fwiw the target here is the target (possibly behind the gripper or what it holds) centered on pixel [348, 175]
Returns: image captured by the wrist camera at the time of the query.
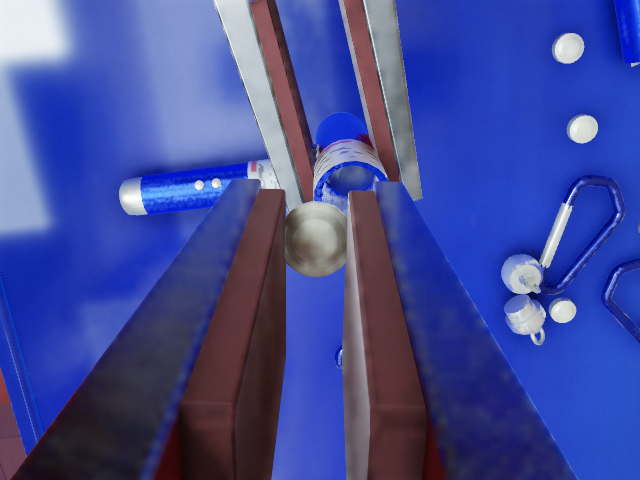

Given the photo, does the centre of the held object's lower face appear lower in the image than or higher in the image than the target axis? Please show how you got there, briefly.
Leading end at (316, 237), target at (348, 175)
Gap along the axis ≈ 43.2 mm
Pushed straight on, it lands at (322, 160)
Its miss has a component of 15.2 px up in the image
Scale that way ≈ 5.12 px/mm
Offset = 15.2 / 5.12 = 3.0 mm
Answer: higher
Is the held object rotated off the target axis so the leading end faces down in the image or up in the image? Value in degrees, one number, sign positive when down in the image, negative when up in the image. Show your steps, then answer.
Leading end at (316, 237)
10 mm back along its center line: (313, 247)
If it were straight, that would be at (314, 269)
The difference has a component of 20.8 px up in the image
At about 8.71 px/mm, that's 20.8 / 8.71 = 2.4 mm
Its rear end leans asin(2.4 / 10) = 14° that way, so its leading end points down in the image
Answer: +14
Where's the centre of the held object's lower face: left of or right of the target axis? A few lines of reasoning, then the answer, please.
Leading end at (316, 237), target at (348, 175)
Gap along the axis ≈ 43.2 mm
Pushed straight on, it lands at (322, 160)
Its miss has a component of 26.4 px left
Scale that way ≈ 5.23 px/mm
Offset = 26.4 / 5.23 = 5.0 mm
Answer: left
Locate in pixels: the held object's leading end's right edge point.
(353, 237)
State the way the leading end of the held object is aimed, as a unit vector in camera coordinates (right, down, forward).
[0.02, -0.11, 0.99]
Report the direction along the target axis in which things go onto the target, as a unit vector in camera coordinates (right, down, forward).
[0.02, -0.34, 0.94]
